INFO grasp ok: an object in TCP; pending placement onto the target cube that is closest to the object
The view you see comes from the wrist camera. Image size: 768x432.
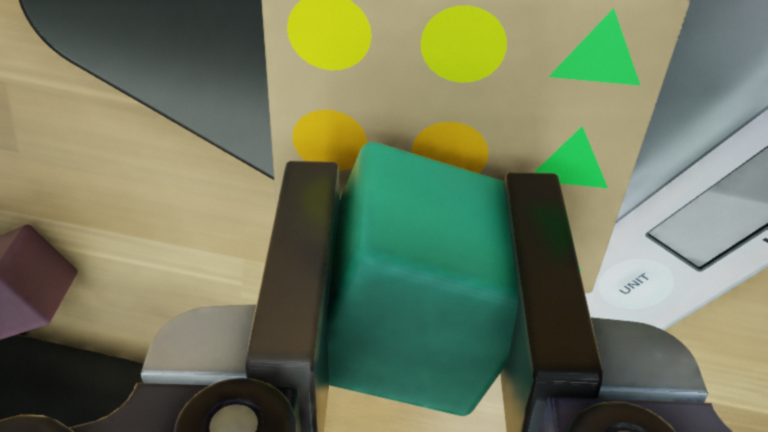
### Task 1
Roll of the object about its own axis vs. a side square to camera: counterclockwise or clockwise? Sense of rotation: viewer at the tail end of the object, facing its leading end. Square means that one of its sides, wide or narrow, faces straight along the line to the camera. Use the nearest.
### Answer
clockwise
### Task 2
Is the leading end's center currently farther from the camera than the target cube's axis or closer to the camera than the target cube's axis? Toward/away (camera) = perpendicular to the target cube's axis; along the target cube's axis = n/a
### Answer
farther
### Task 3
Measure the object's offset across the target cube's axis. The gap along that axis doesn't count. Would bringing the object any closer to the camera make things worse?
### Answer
No
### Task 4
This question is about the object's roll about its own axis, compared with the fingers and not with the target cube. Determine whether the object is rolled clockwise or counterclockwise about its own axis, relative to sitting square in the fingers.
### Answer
clockwise
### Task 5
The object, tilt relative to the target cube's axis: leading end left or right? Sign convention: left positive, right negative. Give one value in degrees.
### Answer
5.0
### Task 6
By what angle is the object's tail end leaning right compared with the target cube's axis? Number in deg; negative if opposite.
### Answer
5.0
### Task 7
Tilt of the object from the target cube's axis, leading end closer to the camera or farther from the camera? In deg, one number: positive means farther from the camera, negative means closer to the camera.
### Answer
2.4
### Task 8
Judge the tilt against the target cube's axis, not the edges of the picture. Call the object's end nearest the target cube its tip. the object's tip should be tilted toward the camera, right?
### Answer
yes
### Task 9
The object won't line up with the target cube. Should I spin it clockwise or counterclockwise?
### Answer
Spin it 16.9° counterclockwise.
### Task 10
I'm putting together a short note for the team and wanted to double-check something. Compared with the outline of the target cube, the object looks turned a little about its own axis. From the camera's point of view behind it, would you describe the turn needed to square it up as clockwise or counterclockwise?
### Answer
Counterclockwise
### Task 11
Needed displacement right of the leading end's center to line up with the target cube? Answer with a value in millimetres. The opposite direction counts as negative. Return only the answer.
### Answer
4.1
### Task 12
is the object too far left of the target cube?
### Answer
yes
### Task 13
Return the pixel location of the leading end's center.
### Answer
(416, 221)
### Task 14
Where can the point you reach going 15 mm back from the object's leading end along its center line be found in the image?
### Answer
(417, 290)
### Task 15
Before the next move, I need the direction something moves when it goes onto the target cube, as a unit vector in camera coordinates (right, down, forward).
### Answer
[0.11, -0.66, 0.74]
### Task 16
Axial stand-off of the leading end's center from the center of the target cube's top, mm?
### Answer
5.3 mm
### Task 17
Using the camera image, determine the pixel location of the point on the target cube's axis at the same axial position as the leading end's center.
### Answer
(448, 175)
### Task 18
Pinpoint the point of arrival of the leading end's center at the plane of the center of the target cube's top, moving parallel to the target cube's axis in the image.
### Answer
(418, 199)
